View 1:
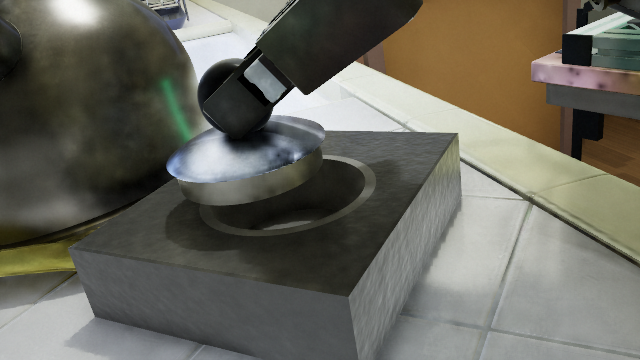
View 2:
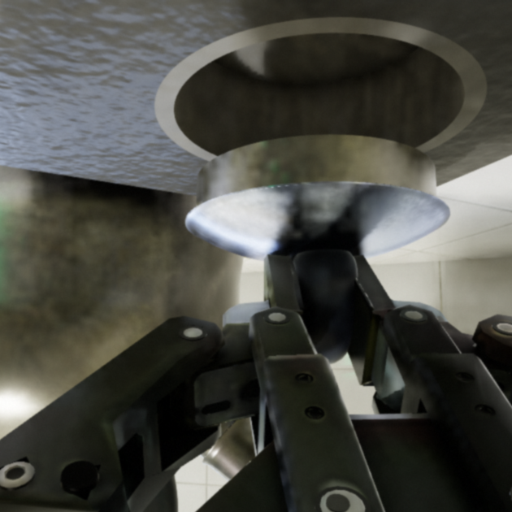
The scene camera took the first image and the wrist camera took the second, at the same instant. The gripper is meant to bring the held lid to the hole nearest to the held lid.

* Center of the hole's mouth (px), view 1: (287, 189)
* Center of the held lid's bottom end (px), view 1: (252, 170)
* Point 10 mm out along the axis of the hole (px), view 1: (283, 171)
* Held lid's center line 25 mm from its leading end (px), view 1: (240, 121)
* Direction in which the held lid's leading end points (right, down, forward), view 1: [0.17, 0.89, 0.41]
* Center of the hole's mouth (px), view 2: (314, 118)
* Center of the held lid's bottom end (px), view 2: (312, 182)
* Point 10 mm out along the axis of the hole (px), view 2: (314, 153)
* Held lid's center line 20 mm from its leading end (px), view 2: (313, 249)
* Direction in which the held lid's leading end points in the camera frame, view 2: [0.00, -0.99, 0.11]
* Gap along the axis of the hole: 13 mm
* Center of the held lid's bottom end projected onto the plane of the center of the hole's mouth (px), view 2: (312, 141)
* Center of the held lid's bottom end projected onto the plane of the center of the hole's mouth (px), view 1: (257, 194)

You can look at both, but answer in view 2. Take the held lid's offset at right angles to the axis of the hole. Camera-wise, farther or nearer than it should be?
Farther

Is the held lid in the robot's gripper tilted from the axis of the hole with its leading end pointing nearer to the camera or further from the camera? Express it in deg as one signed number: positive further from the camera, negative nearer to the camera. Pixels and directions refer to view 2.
-1

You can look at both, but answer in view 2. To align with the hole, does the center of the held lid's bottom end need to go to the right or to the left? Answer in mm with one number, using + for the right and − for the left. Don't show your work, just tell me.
+1
